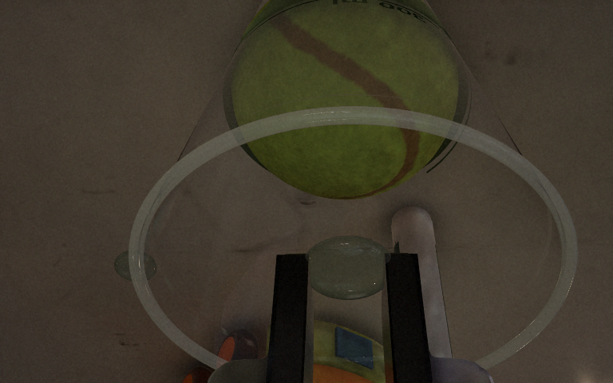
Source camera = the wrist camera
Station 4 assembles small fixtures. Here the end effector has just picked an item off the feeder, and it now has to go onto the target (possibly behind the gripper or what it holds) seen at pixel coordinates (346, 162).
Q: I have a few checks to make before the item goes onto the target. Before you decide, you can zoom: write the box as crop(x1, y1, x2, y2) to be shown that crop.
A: crop(240, 60, 490, 310)
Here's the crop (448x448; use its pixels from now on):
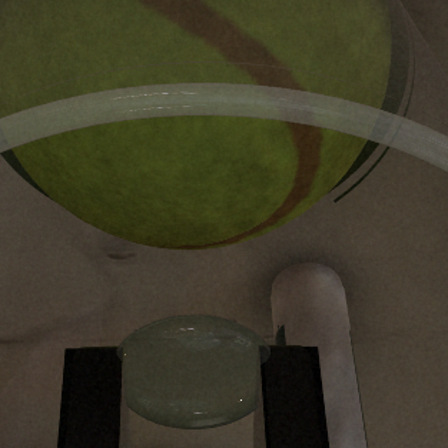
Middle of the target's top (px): [190, 184]
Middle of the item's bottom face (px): [193, 353]
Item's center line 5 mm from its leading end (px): [193, 386]
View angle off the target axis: 42°
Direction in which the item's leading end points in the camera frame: [0.02, -0.76, 0.65]
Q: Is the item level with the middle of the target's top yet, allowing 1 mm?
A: No
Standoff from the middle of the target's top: 30 mm
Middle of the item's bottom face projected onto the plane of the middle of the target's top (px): [188, 192]
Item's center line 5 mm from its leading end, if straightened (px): [193, 384]
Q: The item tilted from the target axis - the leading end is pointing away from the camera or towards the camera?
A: Towards
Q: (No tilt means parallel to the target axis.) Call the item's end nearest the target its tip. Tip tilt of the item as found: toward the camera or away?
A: As found, the tip is tilted 5° toward the camera.
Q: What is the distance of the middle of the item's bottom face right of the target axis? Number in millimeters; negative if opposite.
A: 0
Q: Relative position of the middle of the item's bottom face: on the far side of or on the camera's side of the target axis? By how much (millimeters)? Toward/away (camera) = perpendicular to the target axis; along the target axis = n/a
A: 2 mm to the far side
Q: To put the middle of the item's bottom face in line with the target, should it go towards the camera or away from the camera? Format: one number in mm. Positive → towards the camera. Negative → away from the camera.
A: 2
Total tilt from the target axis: 5°
